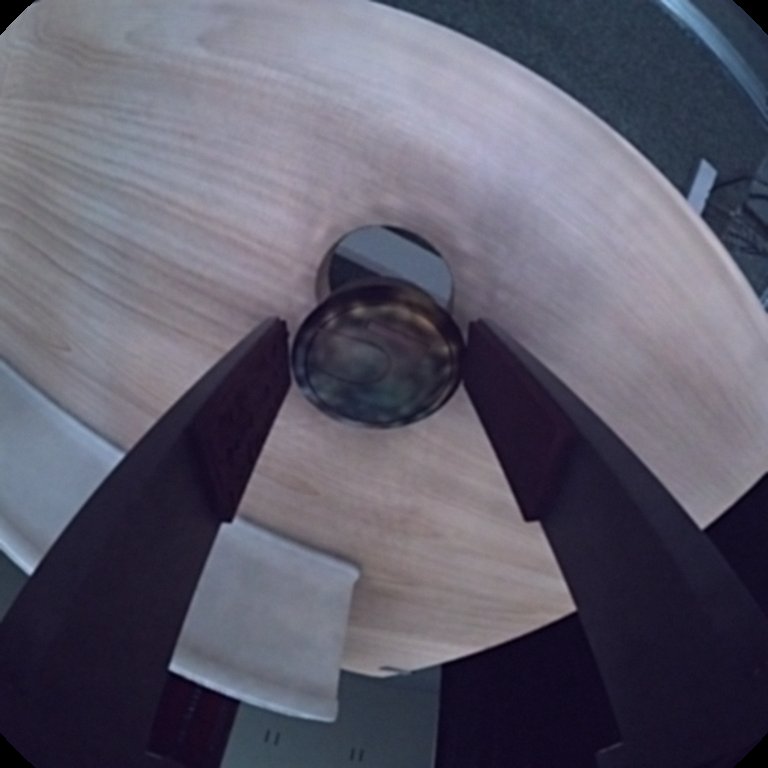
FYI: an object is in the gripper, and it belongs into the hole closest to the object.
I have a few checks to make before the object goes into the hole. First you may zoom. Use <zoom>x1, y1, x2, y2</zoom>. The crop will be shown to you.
<zoom>260, 150, 590, 480</zoom>
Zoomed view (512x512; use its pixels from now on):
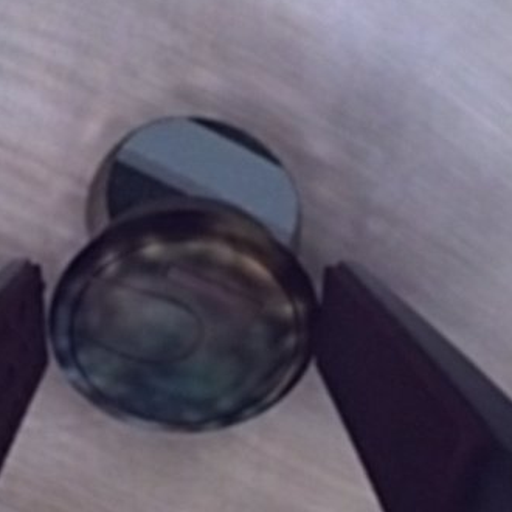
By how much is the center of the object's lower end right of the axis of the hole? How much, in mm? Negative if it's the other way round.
4.0
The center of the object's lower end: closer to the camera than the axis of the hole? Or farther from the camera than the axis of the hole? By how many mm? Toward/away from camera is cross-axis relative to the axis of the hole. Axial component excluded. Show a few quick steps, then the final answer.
Leading end at (185, 294), hole at (190, 225)
Gap along the axis ≈ 9.3 mm
Pushed straight in, it lands at (191, 275)
Its miss has a component of 45.9 px farther from the camera
Scale that way ≈ 4.42 px/mm
Offset = 45.9 / 4.42 = 10.4 mm
Answer: farther, 10.4 mm
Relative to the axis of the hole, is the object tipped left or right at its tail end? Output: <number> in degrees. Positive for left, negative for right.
-11
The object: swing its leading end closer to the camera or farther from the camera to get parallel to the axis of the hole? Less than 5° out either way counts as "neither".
neither
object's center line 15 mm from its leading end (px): (186, 339)
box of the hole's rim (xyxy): [86, 117, 300, 321]
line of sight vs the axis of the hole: 20°
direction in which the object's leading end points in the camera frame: [-0.02, -0.63, 0.77]
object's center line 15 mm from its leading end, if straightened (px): (172, 331)
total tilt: 11°
